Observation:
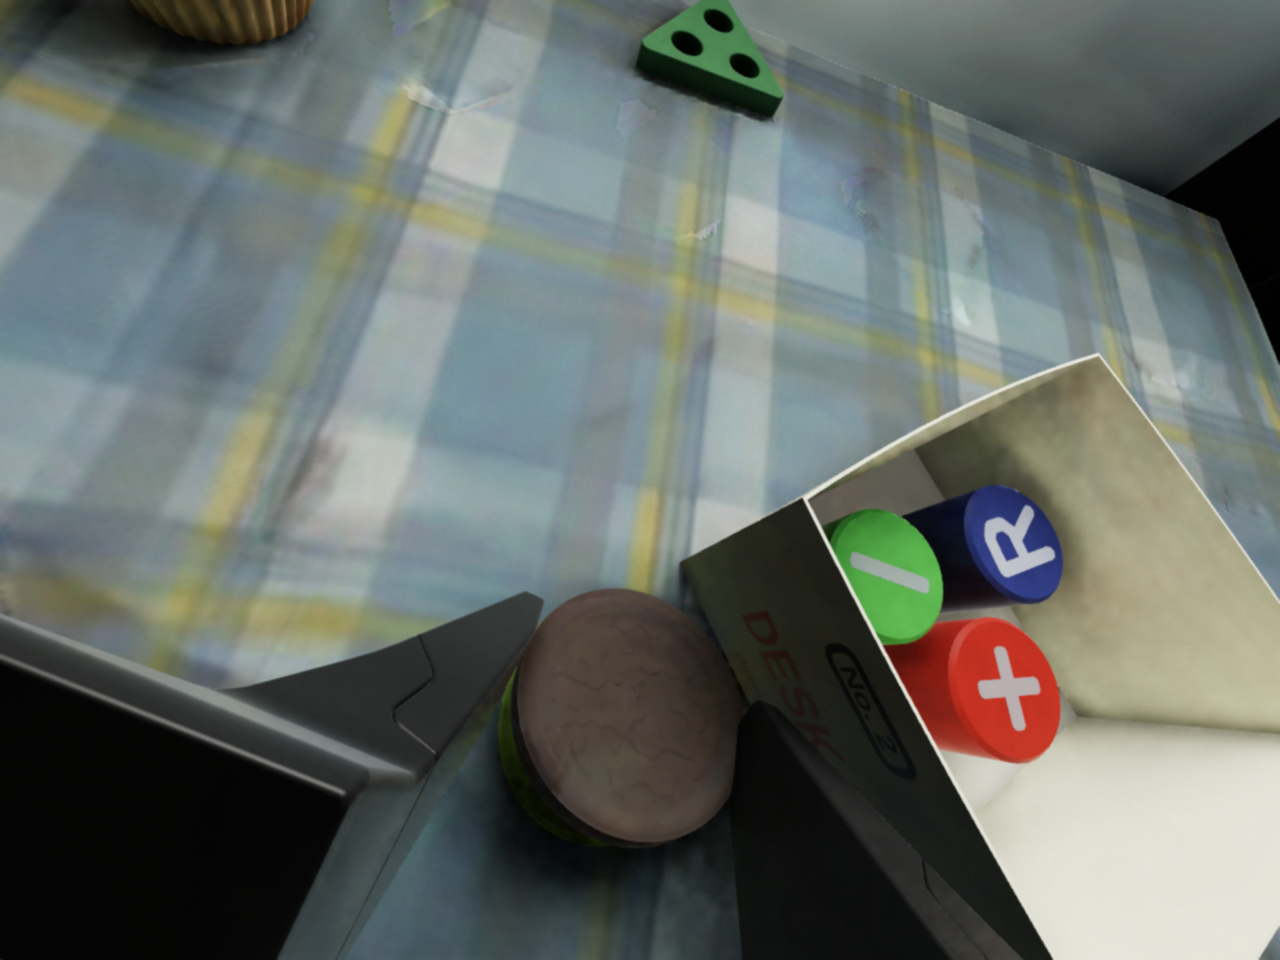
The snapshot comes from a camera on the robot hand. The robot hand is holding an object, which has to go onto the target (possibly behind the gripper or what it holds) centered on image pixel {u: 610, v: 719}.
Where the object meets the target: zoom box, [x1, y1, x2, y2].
[330, 440, 850, 960]
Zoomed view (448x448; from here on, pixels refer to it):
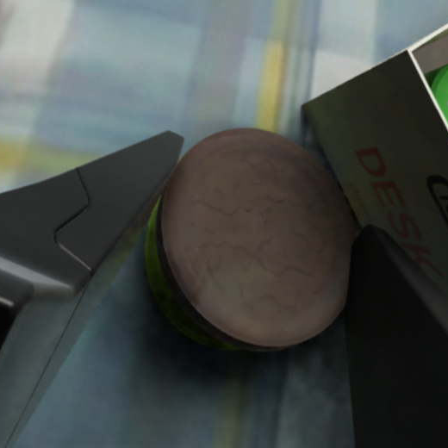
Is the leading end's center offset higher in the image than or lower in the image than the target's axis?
higher
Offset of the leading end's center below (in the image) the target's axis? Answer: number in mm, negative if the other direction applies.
-3
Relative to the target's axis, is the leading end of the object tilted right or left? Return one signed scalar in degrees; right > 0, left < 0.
-9
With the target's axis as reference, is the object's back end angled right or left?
right
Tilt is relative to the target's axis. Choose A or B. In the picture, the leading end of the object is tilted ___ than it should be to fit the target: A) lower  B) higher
A
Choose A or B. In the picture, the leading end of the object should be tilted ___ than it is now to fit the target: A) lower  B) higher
B
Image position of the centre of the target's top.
(241, 240)
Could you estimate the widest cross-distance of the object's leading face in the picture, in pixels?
218
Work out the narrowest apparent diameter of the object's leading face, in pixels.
183
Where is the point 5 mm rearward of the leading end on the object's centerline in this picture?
(264, 222)
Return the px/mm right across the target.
4.1
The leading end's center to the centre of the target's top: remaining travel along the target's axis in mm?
Hard to tell when looking along the axis: roughly 0 to 13 mm. A look from the side would help.
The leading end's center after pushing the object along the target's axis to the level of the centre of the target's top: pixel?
(244, 227)
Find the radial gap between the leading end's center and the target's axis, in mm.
3
